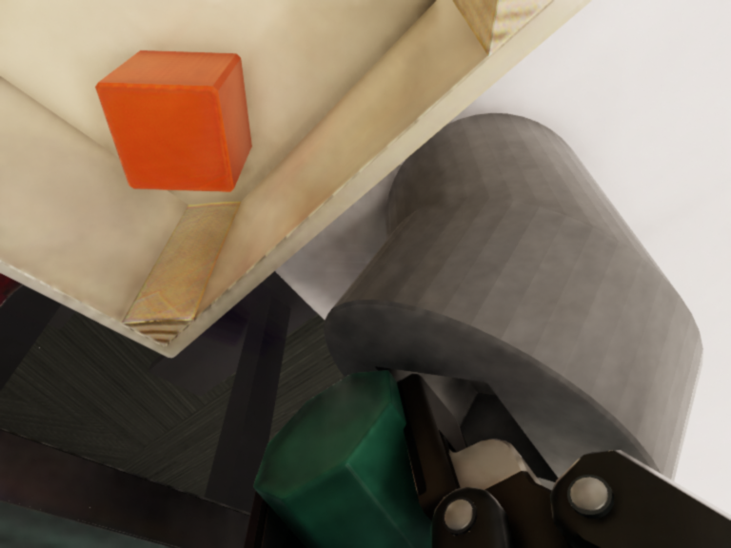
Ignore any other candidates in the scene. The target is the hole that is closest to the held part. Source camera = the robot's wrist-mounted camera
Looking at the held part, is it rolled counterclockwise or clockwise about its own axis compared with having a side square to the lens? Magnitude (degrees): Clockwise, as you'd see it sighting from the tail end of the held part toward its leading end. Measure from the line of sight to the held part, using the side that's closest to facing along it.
clockwise, 34°
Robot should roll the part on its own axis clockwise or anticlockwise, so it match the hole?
clockwise
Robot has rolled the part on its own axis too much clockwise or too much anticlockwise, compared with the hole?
anticlockwise
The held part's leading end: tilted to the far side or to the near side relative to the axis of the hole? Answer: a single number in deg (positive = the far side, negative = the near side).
9
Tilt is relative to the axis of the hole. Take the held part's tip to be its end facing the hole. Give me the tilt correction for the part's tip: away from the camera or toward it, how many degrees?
Toward the camera, 9°
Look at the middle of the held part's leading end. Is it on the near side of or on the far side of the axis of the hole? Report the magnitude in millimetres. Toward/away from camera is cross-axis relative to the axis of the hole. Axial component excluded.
near side, 0.7 mm
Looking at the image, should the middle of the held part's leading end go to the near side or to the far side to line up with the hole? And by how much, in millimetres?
far side, 0.7 mm
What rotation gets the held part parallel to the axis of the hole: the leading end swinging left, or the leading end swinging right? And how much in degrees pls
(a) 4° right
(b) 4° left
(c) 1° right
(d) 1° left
b
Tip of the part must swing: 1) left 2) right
1
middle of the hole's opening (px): (463, 422)
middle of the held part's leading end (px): (411, 427)
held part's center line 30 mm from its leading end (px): (340, 528)
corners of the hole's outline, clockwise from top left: (373, 365), (486, 382), (565, 486), (447, 448)
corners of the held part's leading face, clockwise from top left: (349, 371), (392, 369), (477, 486), (427, 475)
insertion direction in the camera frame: [0.54, -0.69, 0.48]
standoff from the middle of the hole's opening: 9.0 mm
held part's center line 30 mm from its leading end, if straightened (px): (347, 537)
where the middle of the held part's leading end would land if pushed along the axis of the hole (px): (427, 399)
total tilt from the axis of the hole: 10°
